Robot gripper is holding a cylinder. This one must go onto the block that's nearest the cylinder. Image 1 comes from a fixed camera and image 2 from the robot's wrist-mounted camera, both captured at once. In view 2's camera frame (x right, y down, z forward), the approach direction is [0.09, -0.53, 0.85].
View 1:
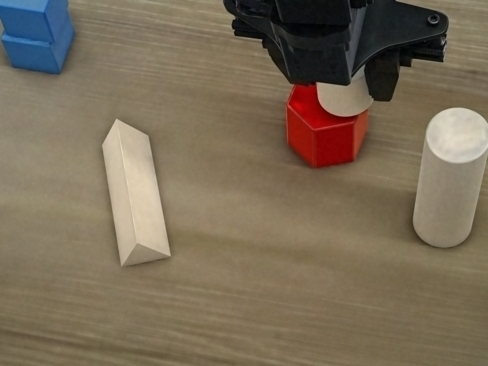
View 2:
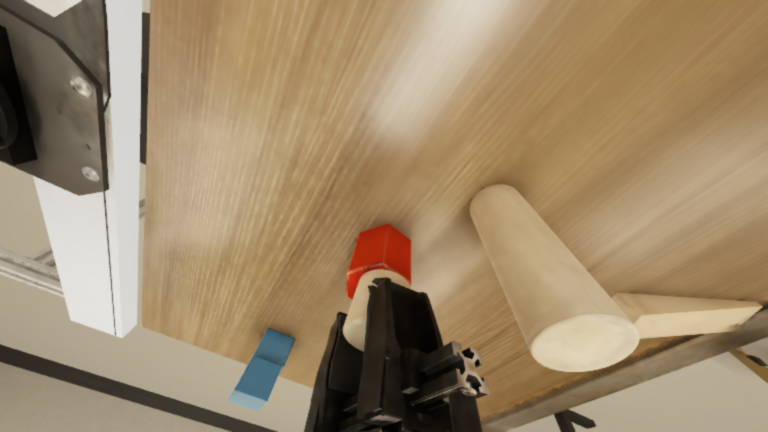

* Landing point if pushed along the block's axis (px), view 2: (385, 280)
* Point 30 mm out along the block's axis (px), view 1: (326, 64)
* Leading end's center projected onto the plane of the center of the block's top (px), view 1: (346, 99)
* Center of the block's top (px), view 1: (327, 97)
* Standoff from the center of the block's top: 5.8 mm
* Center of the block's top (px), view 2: (377, 289)
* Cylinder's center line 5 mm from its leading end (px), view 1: (345, 87)
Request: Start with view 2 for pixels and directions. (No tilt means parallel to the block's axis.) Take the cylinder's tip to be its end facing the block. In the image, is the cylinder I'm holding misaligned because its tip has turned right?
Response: Yes
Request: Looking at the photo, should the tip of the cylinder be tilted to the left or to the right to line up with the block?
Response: To the left.
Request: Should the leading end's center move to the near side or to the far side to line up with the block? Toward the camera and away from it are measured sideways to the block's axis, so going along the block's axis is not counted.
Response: Far side
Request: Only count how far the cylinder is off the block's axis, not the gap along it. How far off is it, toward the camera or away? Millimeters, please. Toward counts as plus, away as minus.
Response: +9.1 mm
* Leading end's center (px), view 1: (346, 93)
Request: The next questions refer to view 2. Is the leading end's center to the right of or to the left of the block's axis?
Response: Right
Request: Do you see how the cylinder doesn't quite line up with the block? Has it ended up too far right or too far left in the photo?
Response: It's ended up too far right.
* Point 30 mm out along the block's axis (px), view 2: (370, 338)
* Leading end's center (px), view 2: (384, 288)
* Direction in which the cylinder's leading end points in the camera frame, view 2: [0.18, -0.54, 0.82]
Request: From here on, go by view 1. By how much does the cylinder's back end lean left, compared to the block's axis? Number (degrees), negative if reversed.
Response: 3
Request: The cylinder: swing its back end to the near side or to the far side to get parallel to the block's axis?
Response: Near side
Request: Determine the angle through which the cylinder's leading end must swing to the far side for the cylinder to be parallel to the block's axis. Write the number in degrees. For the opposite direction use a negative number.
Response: 4
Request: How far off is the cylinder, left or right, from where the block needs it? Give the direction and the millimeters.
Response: 9.9 mm right
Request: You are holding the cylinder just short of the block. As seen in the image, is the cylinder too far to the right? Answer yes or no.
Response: Yes
